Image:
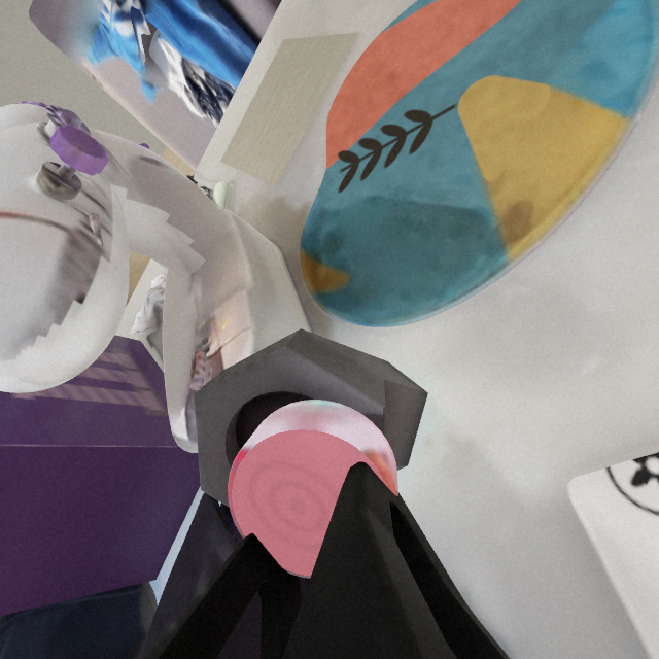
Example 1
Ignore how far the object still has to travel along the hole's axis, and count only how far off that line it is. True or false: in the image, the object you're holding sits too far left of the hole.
False
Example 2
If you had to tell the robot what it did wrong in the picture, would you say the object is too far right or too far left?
I'd say it's too far right.
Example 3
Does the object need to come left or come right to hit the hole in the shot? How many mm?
Left, 12.9 mm
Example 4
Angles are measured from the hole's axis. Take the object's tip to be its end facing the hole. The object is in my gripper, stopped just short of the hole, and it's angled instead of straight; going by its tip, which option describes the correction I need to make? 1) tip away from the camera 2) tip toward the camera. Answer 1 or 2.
2
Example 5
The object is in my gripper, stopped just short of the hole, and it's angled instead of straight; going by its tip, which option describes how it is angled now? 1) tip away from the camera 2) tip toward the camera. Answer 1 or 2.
1
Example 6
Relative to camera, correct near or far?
Far
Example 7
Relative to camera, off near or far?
Near
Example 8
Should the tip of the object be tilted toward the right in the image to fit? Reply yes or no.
no
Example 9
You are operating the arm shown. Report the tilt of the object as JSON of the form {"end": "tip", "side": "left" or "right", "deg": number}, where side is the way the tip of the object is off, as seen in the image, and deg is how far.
{"end": "tip", "side": "right", "deg": 2}
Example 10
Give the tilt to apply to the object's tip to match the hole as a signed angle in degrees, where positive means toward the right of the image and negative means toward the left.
-2°
